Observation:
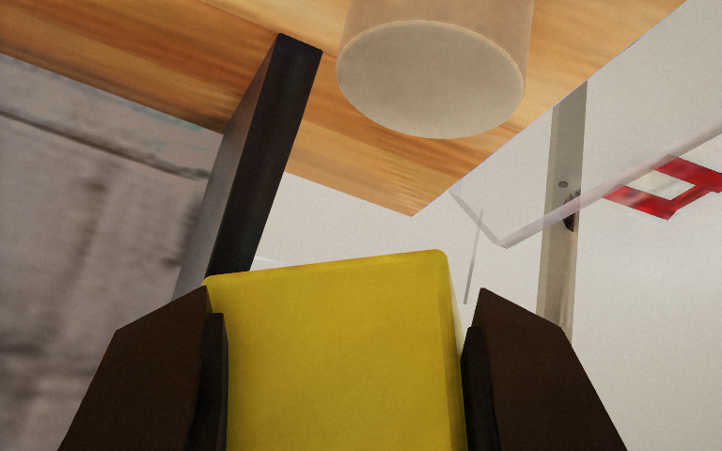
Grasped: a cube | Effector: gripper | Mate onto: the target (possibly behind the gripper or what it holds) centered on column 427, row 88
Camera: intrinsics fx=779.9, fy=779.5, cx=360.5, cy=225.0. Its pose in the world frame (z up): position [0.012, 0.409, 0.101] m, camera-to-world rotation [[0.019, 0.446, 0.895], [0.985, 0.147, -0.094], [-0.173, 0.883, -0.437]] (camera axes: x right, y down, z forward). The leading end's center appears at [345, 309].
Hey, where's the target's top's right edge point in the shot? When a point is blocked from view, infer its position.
[522, 105]
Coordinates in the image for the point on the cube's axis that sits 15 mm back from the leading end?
[348, 423]
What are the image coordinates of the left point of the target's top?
[333, 71]
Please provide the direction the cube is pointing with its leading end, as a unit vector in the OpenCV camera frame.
[-0.03, -0.86, 0.51]
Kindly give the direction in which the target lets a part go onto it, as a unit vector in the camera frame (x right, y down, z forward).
[0.17, -0.88, 0.44]
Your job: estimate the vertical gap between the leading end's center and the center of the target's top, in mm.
37.0 mm
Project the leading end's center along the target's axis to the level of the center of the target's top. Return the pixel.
[390, 82]
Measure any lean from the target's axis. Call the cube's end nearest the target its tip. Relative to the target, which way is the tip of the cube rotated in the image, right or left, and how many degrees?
Left, 12 degrees
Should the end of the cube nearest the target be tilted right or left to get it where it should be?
right
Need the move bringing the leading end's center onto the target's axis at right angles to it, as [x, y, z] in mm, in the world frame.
[0.2, 5.7, 0.0]
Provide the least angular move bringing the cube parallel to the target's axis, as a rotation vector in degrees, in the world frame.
[12, 4, 0]
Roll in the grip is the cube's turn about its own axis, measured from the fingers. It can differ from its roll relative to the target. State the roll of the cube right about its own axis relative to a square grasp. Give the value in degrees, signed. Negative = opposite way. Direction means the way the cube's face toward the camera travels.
-13
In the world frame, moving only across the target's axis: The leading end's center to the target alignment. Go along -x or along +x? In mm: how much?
+x, 0.2 mm
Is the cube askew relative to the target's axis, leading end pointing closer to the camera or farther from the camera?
Farther
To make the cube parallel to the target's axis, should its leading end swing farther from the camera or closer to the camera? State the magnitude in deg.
Closer, 5°
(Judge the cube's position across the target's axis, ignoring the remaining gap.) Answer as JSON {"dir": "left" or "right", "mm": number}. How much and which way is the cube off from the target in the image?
{"dir": "left", "mm": 5.7}
